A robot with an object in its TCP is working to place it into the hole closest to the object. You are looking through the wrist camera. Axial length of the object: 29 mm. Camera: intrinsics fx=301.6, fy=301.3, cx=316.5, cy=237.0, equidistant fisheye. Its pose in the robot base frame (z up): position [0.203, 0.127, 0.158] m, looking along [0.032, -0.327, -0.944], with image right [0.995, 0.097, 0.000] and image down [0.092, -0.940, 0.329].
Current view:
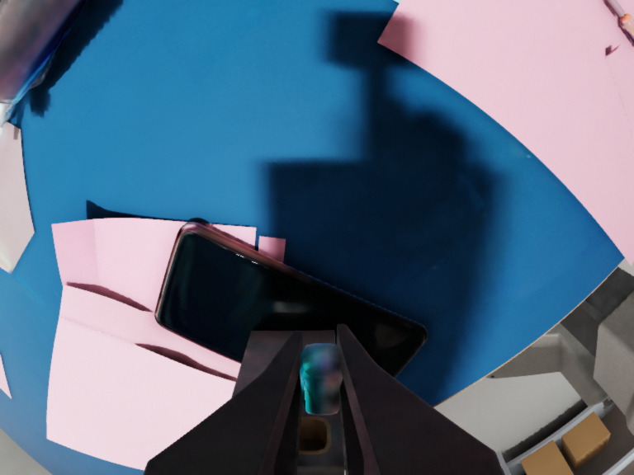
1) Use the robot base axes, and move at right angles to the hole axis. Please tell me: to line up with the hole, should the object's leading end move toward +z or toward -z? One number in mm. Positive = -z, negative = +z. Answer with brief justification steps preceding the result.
Move to the right ≈ -6.2 mm, along [0.99, 0.12, -0.05]
Move further from the camera ≈ -4.8 mm, along [-0.05, -0.01, -1.00]
z: -6.2 × -0.05 + -4.8 × -1.0 = 5.1 mm
So: -5.1

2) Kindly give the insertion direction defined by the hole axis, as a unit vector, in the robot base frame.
[0.12, -0.99, 0.00]

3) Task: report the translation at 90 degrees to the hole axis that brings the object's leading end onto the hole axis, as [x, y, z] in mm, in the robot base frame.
[-6.0, -0.7, 5.1]

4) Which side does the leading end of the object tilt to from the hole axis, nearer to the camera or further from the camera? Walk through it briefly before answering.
If it were straight, the object would be seen about 39° from end-on
It's seen about 35° from end-on
Its tail end leans 39 - 35 = 4° nearer to the camera, so its leading end points further from the camera
So: Further

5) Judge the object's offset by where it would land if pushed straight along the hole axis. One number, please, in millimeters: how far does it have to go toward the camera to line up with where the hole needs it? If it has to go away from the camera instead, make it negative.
+4.8 mm

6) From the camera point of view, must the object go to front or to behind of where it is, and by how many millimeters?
To front, 4.8 mm
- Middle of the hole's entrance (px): (308, 434)
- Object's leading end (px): (322, 403)
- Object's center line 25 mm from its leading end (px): (321, 361)
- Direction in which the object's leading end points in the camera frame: [0.02, 0.92, 0.40]
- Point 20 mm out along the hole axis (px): (305, 406)
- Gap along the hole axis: 15.4 mm
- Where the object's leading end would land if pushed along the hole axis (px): (322, 425)
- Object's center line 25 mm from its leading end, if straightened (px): (321, 357)
